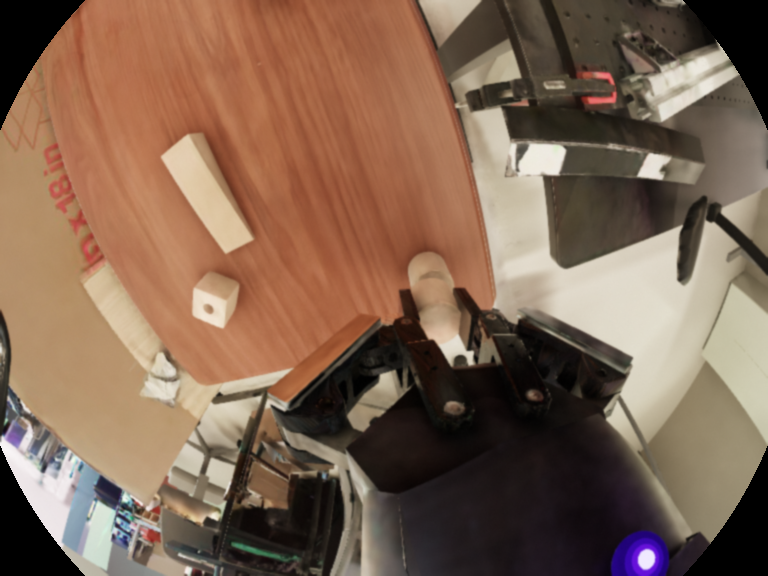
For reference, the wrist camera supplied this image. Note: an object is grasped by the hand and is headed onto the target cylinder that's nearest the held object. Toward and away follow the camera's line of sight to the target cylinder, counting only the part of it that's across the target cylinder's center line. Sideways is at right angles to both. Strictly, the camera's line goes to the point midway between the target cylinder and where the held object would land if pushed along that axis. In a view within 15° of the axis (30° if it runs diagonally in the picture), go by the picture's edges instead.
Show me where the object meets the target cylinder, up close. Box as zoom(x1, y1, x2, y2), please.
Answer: zoom(360, 220, 480, 340)
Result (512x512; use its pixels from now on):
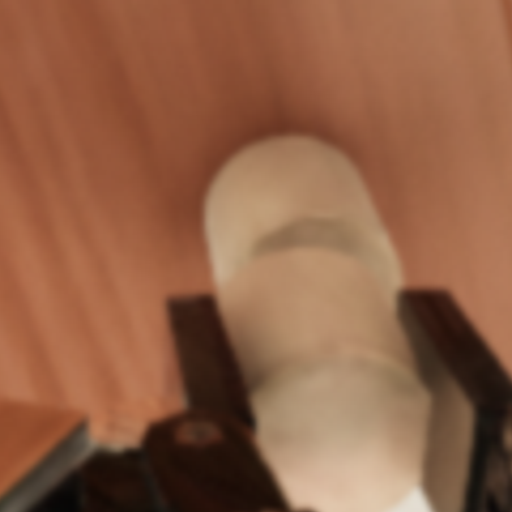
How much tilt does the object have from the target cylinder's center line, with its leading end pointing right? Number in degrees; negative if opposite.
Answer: -0.7
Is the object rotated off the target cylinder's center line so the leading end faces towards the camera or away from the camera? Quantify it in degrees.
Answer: away, 1.7°
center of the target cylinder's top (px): [313, 298]
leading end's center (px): [296, 332]
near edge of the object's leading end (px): [268, 251]
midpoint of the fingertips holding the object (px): [304, 353]
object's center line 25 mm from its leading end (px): [329, 431]
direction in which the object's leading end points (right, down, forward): [-0.04, -0.48, 0.87]
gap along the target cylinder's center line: 10.0 mm
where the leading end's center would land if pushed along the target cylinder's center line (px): [285, 297]
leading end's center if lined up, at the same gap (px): [326, 333]
